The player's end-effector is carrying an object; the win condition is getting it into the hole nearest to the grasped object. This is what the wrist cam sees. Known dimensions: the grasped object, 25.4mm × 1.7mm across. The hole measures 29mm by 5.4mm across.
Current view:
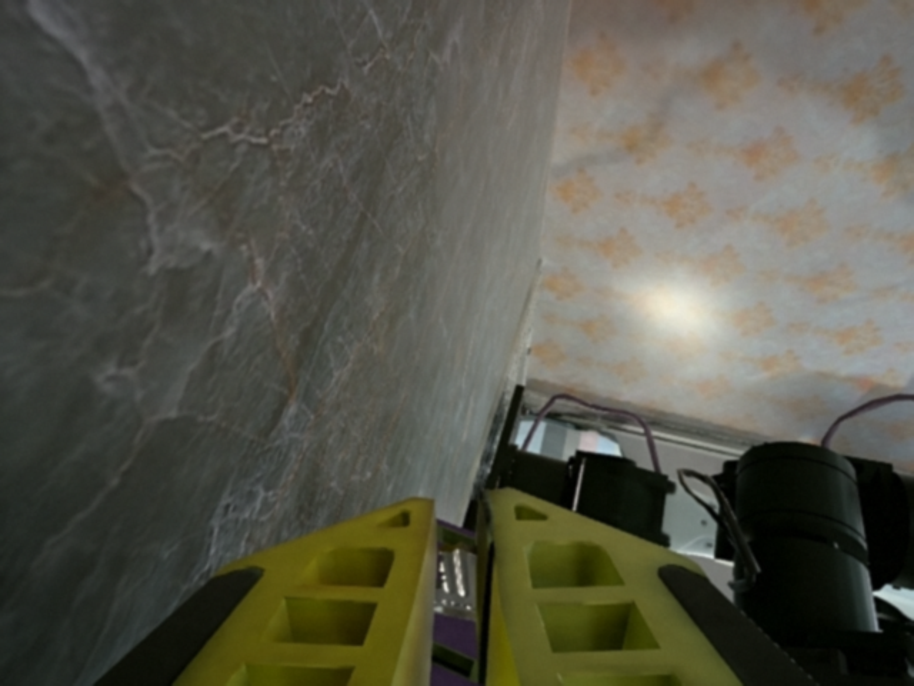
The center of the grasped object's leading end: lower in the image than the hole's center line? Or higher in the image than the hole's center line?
lower
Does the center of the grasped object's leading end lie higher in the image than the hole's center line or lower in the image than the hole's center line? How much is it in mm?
lower, 6 mm
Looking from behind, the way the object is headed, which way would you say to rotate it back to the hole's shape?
Clockwise.
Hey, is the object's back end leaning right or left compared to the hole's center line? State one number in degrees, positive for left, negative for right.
1
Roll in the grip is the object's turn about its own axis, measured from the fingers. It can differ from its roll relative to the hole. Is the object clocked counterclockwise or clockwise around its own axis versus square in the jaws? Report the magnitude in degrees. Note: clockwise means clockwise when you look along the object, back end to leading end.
clockwise, 10°
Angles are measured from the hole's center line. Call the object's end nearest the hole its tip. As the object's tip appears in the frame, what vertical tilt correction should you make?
Tip tilted down
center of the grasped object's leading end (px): (465, 615)
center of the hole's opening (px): (432, 651)
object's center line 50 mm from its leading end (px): (460, 548)
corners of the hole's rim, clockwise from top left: (398, 627), (474, 661), (469, 678), (392, 642)
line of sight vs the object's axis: 12°
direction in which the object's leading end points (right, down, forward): [0.03, 0.64, 0.77]
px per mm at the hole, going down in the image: 3.3
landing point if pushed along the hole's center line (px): (466, 673)
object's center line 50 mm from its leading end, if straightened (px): (463, 530)
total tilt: 4°
